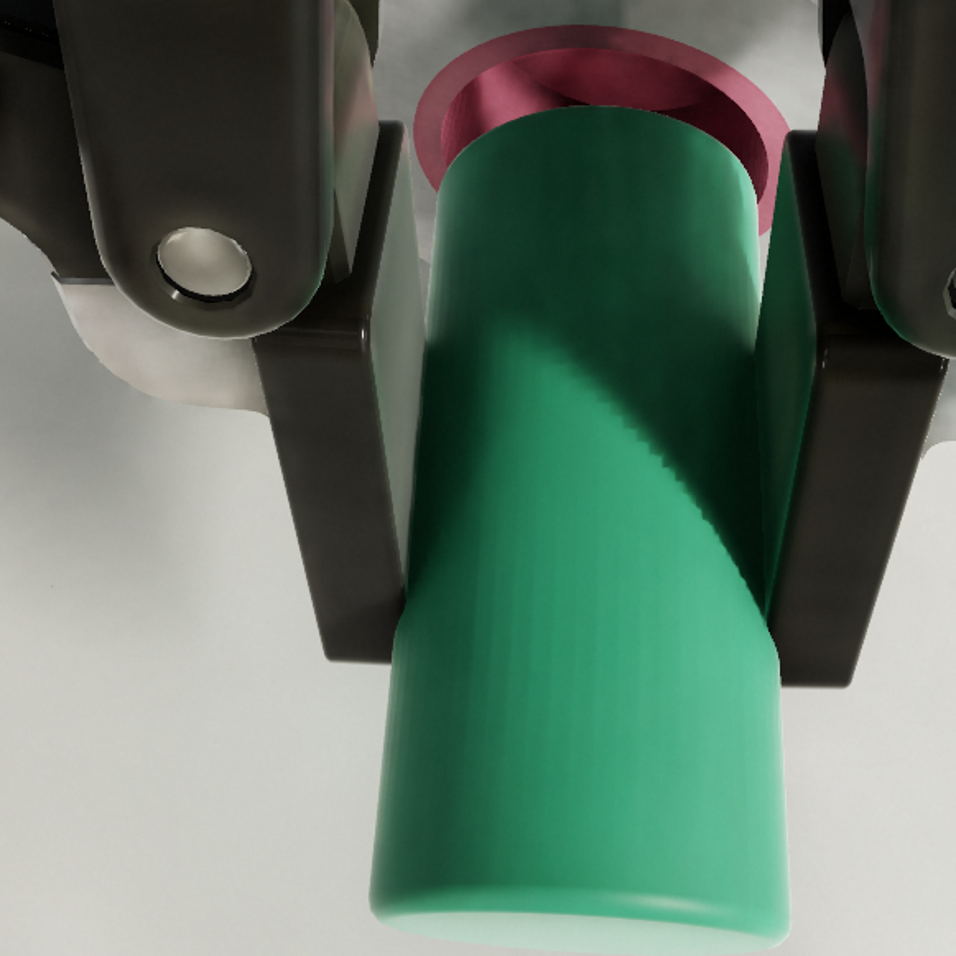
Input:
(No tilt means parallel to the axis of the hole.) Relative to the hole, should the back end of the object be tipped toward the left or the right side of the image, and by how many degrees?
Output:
Toward the left side, 6 degrees
